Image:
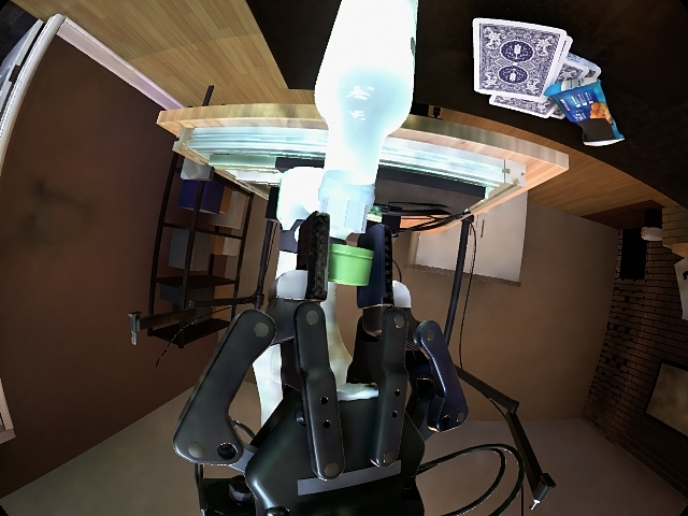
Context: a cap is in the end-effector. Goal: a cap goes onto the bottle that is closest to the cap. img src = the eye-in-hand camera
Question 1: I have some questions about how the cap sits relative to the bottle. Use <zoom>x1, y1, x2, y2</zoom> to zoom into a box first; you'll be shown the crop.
<zoom>290, 200, 400, 310</zoom>
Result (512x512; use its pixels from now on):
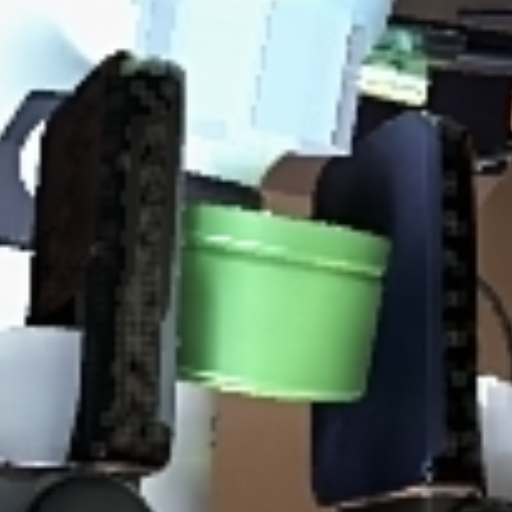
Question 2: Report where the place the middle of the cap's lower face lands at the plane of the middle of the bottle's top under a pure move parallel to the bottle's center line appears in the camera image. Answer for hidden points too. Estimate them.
[264, 142]
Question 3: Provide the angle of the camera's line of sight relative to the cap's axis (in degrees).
88 deg
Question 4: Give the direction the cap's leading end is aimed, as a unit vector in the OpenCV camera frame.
[0.16, -0.99, 0.00]
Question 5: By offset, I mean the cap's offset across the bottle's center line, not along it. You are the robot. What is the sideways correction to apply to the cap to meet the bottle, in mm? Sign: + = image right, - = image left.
-2.9 mm
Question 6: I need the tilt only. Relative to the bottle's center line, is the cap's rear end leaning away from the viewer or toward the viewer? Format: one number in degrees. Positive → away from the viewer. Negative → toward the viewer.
-1
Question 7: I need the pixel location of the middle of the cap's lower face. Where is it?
[252, 217]
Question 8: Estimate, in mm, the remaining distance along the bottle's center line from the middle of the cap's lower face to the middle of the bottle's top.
7.4 mm
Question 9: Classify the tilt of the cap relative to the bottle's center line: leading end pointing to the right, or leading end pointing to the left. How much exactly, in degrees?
0 deg
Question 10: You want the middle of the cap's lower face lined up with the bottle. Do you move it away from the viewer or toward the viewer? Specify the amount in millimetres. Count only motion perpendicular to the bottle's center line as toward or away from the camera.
Hard to tell from this view: somewhere between 17.0 mm toward and 6.0 mm away. I'd look again from closer, or from another side.
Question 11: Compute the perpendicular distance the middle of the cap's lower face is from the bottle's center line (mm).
4.1 mm
